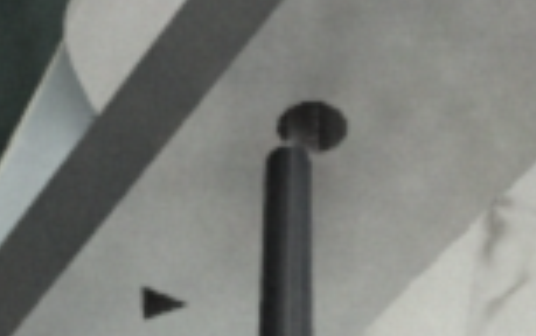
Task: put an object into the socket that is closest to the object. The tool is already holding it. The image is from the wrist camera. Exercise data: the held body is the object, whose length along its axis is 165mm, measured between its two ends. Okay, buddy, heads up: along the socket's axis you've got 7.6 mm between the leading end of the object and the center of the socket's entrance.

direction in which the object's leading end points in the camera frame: [-0.04, -0.49, 0.87]
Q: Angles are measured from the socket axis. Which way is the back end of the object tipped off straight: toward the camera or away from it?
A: The back end is tipped toward the camera.
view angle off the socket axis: 43°
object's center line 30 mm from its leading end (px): (286, 290)
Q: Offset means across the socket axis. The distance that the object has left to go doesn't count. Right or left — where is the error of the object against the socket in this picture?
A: Left
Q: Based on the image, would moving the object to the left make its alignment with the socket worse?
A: Yes
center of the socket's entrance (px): (312, 127)
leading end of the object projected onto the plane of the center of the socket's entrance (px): (288, 130)
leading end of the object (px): (287, 165)
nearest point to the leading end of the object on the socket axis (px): (312, 162)
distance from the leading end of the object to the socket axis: 3.7 mm
